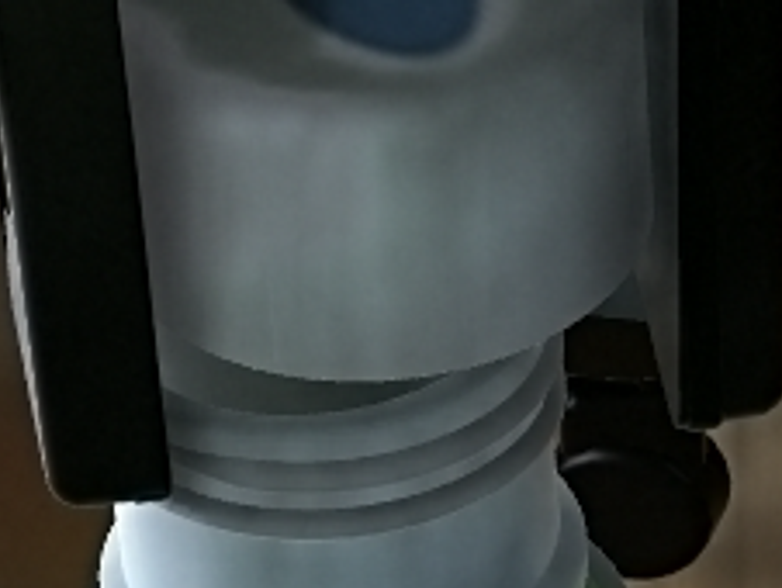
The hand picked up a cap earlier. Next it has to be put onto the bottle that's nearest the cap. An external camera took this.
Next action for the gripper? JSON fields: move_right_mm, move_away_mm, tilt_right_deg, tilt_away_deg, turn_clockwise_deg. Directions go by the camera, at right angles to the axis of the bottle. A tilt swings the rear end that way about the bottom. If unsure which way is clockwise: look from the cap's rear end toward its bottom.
{"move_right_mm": -4.3, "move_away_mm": 1.4, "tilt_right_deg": 0, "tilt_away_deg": 3, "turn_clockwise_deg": 0}

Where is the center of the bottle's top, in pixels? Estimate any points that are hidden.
(314, 299)

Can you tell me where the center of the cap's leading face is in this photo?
(384, 219)

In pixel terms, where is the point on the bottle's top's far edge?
(305, 176)

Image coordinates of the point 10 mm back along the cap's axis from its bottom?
(371, 69)

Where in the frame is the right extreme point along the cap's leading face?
(653, 194)

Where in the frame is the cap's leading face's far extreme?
(369, 69)

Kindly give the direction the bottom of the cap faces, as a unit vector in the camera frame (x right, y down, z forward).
[0.10, 0.74, 0.67]

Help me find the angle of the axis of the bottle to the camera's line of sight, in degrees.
57 degrees

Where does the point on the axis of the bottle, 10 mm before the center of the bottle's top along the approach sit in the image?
(300, 148)

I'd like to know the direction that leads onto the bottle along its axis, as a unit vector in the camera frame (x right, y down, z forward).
[0.10, 0.77, 0.63]

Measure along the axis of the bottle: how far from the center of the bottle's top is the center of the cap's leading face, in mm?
5.7 mm

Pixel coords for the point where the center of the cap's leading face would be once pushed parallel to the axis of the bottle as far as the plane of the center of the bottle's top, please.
(391, 305)
